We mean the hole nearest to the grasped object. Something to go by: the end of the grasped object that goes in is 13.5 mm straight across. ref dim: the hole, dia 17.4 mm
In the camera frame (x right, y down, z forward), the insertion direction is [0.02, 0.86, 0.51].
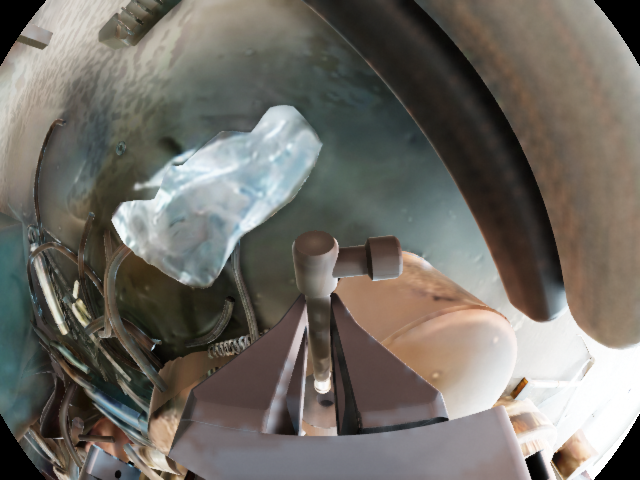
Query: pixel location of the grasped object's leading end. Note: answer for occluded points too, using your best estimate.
[322, 386]

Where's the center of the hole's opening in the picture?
[326, 398]

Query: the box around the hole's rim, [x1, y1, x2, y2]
[316, 389, 336, 406]

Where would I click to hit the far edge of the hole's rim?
[326, 389]

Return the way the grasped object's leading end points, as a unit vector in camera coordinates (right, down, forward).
[0.03, 0.78, 0.63]

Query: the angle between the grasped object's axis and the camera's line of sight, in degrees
17°

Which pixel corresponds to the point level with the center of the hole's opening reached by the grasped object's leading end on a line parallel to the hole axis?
[322, 398]

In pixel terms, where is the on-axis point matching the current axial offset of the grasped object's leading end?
[326, 386]

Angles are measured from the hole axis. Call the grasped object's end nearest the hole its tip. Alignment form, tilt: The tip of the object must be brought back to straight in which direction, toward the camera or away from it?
The tip must be brought back 9° toward the camera.

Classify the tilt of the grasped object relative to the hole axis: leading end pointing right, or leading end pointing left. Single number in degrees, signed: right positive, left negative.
0

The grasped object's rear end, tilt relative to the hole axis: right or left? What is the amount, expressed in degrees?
0°
